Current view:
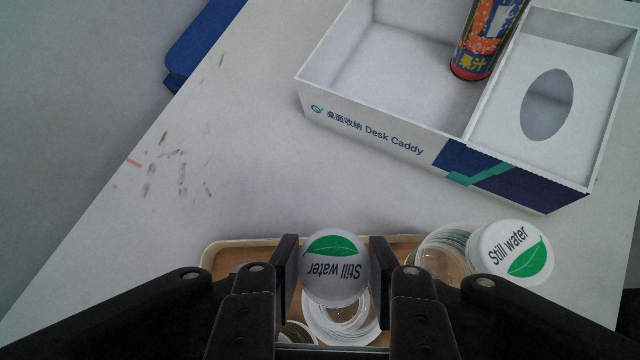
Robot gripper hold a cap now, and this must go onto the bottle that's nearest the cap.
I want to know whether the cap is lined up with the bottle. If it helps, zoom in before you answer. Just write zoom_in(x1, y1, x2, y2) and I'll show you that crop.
zoom_in(220, 180, 390, 350)
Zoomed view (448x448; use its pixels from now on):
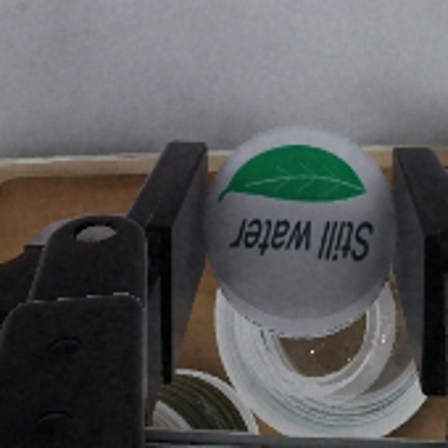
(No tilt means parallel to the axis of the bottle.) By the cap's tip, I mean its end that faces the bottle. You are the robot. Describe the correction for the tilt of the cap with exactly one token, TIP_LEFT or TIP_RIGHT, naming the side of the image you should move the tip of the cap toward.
TIP_RIGHT
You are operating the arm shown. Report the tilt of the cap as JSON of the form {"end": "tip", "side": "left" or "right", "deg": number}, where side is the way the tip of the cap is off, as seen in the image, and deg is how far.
{"end": "tip", "side": "left", "deg": 5}
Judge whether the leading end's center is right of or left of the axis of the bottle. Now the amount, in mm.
0.2 mm left
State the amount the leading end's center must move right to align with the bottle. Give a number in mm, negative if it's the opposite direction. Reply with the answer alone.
+0.2
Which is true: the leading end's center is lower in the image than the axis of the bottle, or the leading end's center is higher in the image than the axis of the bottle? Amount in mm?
12.7 mm higher
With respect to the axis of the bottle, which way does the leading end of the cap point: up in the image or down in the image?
Down
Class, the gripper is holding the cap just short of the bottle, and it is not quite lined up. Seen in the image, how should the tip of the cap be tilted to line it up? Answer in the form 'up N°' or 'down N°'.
up 9°
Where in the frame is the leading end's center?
(300, 239)
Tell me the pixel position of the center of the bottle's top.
(305, 316)
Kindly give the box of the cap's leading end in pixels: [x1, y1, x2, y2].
[208, 152, 392, 338]
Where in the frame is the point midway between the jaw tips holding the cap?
(300, 203)
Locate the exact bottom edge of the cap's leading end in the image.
(301, 338)
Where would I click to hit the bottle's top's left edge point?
(233, 316)
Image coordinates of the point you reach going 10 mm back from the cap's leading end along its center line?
(299, 224)
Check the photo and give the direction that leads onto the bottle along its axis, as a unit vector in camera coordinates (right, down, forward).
[0.14, 0.37, 0.92]
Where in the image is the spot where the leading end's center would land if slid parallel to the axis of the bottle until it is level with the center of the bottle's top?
(302, 241)
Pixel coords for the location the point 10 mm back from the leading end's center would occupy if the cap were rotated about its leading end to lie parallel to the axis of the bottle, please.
(294, 234)
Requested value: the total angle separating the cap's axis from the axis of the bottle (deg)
11
